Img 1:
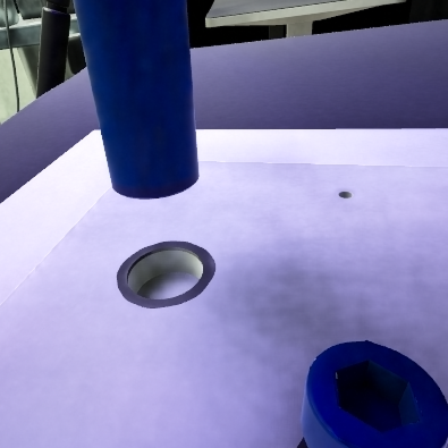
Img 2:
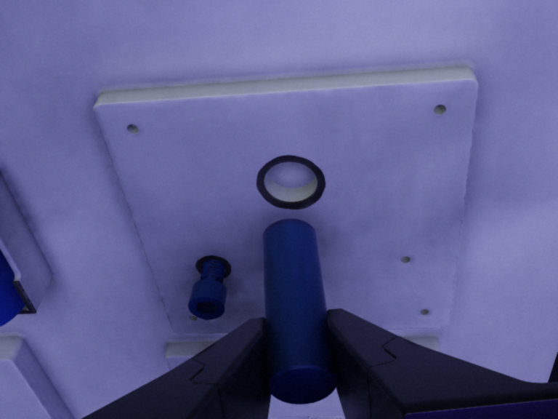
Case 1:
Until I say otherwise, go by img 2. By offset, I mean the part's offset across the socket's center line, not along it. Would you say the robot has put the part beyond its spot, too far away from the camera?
Yes
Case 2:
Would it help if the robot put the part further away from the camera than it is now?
No
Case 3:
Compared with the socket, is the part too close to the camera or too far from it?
Too far
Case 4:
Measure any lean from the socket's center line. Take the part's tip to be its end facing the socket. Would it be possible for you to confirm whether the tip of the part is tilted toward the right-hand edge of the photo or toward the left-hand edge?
It is tilted toward the left-hand edge.
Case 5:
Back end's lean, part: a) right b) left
a
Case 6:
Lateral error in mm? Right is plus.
0.6 mm
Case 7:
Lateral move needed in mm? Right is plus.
-0.6 mm
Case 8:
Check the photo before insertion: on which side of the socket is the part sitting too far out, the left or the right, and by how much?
The right, 0.6 mm
